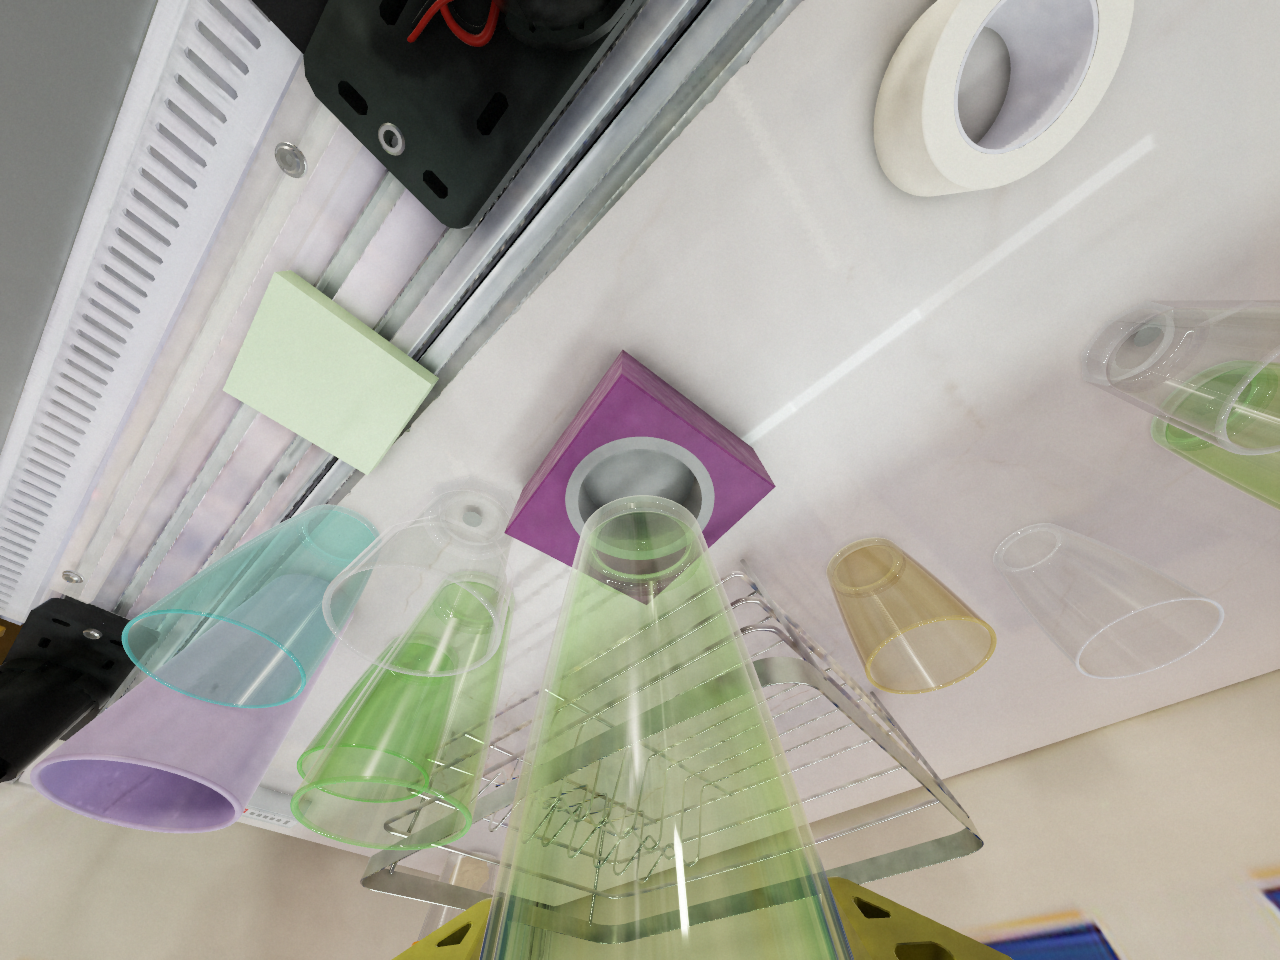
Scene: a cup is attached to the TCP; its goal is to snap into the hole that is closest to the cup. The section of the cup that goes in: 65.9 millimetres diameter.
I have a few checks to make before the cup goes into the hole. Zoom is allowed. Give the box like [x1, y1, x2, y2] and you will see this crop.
[270, 300, 930, 960]
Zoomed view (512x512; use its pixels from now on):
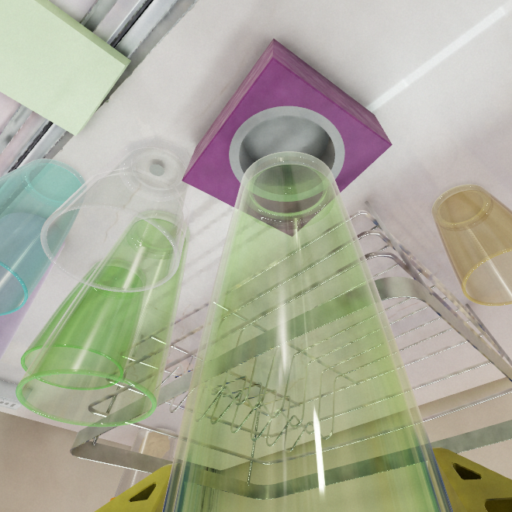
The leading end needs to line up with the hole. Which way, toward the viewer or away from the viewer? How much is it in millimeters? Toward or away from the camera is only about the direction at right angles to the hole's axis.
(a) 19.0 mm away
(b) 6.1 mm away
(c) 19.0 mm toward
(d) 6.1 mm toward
d
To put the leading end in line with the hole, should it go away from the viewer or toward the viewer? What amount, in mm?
toward, 6.1 mm
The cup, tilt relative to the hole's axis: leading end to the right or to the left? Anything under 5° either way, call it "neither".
neither
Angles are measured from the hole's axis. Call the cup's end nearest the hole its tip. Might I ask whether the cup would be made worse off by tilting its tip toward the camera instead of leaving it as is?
Yes
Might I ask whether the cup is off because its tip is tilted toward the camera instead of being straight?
Yes
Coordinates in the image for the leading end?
[287, 186]
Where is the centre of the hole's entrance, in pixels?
[287, 158]
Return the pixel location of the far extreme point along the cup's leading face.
[289, 217]
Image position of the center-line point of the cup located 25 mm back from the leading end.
[289, 217]
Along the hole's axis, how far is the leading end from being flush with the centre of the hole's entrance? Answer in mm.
23.1 mm
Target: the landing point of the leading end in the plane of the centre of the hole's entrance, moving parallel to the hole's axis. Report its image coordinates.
[287, 165]
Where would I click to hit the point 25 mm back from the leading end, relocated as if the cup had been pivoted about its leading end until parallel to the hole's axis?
[289, 214]
